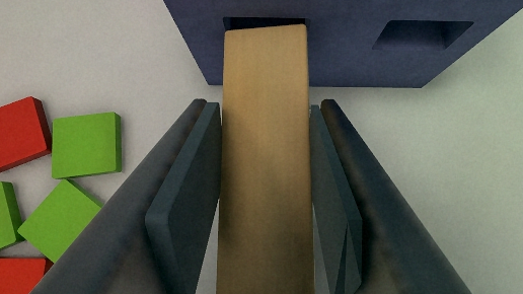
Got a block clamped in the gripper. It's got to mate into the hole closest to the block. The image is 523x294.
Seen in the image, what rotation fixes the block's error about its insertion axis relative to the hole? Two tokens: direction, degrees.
clockwise 9

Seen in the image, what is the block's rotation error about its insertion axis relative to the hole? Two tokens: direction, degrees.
anticlockwise 9

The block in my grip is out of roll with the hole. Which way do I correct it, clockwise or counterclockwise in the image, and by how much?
Clockwise, by 9°.

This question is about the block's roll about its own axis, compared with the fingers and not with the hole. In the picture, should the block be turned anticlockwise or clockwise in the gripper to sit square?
clockwise
